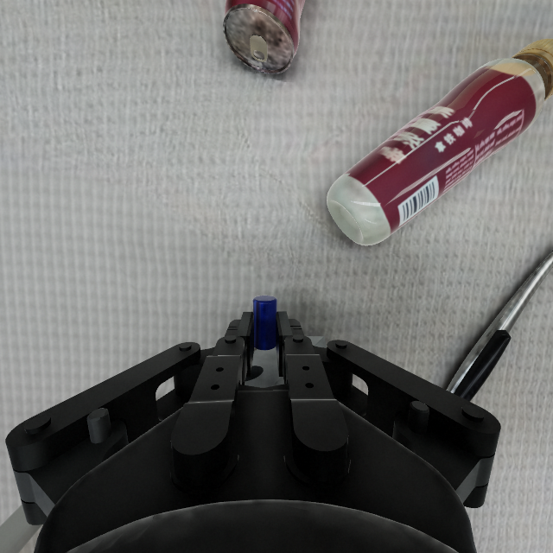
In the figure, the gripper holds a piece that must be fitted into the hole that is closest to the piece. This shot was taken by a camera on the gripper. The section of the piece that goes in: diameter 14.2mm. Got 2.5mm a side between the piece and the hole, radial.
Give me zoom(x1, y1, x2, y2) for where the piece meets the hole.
zoom(200, 270, 330, 400)
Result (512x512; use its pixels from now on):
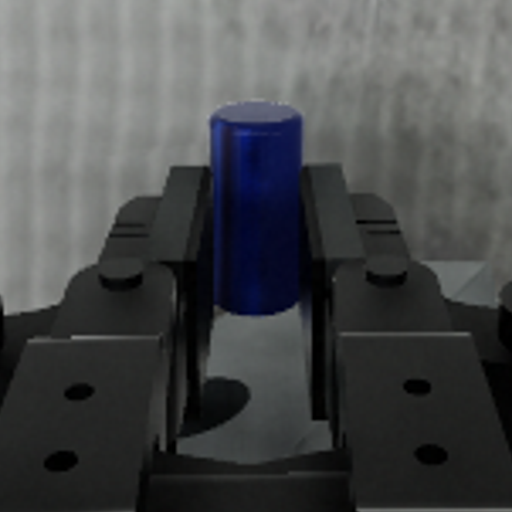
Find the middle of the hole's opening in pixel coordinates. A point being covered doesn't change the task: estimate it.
(188, 407)
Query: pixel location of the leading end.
(256, 296)
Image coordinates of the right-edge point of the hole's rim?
(249, 391)
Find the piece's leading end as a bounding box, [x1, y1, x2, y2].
[211, 276, 300, 317]
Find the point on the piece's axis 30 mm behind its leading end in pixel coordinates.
(256, 113)
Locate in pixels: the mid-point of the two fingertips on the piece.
(257, 240)
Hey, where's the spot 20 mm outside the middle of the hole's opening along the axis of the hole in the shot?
(162, 282)
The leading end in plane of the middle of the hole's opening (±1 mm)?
no
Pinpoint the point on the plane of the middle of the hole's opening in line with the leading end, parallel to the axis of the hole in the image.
(272, 375)
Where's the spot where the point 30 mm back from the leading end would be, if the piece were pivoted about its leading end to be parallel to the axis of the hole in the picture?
(218, 112)
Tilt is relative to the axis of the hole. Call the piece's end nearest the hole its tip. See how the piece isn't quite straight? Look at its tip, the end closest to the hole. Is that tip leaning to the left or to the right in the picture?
Left
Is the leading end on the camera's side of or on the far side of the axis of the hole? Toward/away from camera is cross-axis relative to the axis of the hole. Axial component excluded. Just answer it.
far side
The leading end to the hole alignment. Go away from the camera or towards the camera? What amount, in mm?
towards, 4 mm
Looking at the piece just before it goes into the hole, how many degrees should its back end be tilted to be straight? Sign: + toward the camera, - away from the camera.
-8°
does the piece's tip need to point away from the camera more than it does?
no
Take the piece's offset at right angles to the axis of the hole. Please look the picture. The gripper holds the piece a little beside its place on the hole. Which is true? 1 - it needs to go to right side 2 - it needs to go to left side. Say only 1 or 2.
2
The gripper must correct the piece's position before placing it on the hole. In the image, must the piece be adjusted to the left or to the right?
To the left
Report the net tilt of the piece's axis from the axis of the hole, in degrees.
13°
